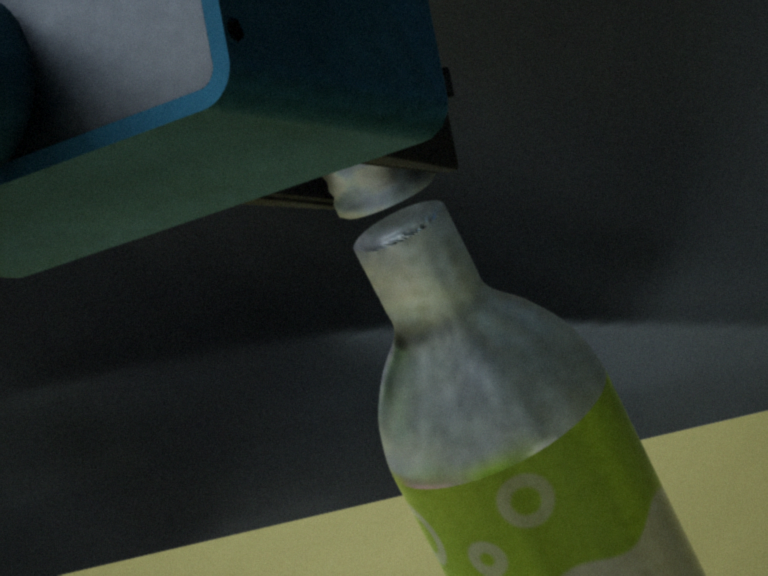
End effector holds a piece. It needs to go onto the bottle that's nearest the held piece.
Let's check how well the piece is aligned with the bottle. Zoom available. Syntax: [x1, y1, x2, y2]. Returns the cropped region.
[300, 110, 450, 260]
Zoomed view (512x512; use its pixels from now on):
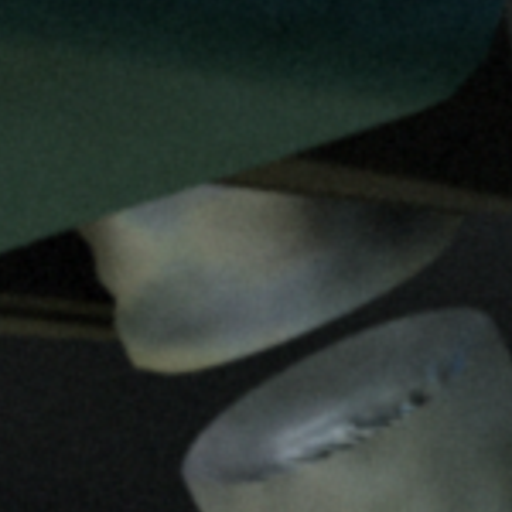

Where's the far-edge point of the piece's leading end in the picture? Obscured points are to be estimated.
(287, 272)

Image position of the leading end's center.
(303, 300)

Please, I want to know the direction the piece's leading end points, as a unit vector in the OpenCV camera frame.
[0.41, 0.89, 0.21]

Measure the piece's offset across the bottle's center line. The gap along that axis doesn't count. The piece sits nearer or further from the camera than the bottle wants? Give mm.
Further, 15 mm.

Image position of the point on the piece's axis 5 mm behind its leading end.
(277, 244)

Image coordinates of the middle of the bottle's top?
(337, 398)

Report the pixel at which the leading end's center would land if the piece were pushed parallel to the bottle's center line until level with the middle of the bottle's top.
(324, 341)

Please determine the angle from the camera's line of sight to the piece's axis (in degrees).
80

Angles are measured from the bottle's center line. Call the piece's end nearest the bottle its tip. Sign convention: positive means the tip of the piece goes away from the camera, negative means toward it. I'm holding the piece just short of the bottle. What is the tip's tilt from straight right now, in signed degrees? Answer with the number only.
-6

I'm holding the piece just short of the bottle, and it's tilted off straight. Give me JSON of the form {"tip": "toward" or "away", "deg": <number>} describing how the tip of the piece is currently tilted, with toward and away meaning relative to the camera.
{"tip": "toward", "deg": 6}

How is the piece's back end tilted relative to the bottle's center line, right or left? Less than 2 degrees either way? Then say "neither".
Right

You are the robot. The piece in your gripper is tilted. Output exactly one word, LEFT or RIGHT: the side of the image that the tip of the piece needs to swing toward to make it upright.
RIGHT

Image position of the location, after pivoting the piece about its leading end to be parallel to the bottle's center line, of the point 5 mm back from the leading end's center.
(275, 246)
